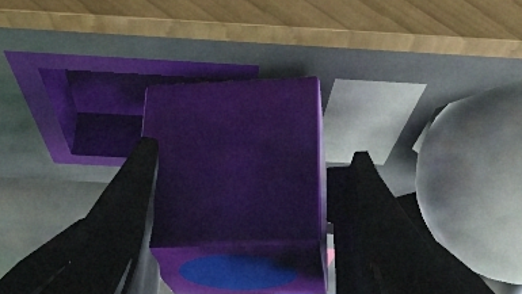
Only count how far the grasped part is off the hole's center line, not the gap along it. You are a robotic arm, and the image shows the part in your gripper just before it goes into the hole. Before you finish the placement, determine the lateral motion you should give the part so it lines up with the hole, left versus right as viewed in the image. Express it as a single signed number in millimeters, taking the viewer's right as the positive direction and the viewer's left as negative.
-14.2 mm
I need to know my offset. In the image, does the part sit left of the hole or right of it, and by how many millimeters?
Right of it, 14.2 mm
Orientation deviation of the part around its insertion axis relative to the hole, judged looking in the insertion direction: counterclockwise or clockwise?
counterclockwise
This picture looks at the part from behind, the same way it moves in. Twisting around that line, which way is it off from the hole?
Counterclockwise.
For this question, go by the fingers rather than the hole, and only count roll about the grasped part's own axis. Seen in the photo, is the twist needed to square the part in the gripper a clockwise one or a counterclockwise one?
It's a clockwise twist.
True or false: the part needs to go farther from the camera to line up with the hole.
True
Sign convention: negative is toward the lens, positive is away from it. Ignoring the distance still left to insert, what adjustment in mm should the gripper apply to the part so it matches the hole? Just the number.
5.8
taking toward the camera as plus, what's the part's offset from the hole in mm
+5.8 mm
